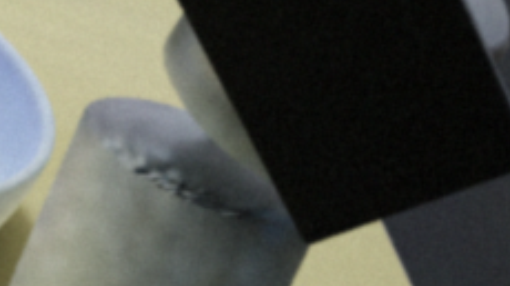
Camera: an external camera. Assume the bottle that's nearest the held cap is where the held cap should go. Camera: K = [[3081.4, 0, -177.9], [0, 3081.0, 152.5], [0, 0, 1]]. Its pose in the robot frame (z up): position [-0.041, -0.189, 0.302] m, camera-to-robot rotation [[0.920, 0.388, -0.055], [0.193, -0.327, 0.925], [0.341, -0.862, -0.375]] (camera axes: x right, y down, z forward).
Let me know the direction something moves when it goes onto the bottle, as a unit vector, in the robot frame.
[0.00, 0.00, -1.00]
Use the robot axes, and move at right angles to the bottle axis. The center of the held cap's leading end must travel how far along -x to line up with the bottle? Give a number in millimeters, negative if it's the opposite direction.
+5.5
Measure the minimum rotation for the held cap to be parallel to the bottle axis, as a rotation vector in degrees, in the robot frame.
[-9, -9, 0]
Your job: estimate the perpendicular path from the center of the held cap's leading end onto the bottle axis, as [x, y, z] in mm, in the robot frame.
[-5.5, -3.8, 0.0]
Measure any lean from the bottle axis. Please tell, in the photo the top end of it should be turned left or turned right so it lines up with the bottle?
left
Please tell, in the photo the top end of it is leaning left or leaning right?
right
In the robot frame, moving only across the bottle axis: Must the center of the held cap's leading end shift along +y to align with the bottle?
no
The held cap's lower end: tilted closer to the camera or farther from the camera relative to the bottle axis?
farther
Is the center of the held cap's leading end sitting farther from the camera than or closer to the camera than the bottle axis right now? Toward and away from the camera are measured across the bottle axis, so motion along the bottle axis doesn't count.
farther
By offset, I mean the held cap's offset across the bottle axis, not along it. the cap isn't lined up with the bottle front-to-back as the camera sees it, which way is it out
back, away from the camera
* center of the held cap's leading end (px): (278, 121)
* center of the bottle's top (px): (203, 161)
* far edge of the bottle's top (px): (222, 123)
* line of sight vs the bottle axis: 71°
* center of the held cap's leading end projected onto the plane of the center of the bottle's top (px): (255, 170)
